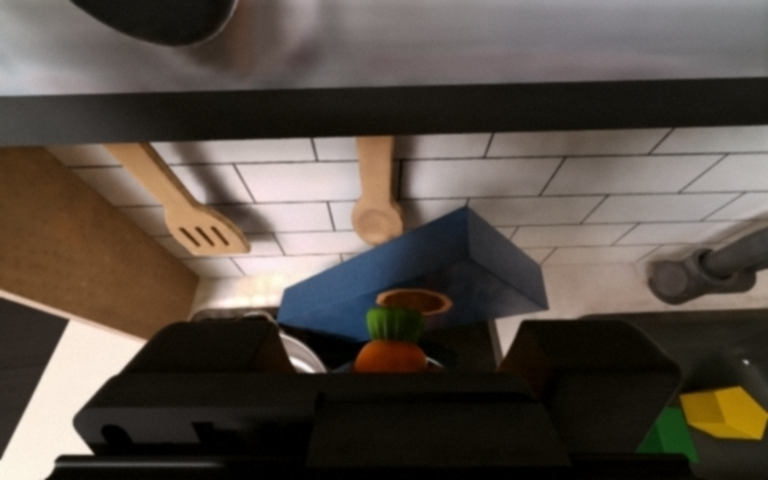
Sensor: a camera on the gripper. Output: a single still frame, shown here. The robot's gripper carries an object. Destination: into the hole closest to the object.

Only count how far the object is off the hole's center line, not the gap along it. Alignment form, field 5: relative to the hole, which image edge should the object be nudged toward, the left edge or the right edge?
Right edge
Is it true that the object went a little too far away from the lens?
No
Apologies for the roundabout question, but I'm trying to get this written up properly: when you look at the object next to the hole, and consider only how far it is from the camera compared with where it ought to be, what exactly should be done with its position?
Move it farther from the camera
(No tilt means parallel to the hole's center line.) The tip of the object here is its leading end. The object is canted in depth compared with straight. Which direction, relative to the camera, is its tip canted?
Toward the camera
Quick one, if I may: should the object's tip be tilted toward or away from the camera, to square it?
Away
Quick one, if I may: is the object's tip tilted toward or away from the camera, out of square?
Toward
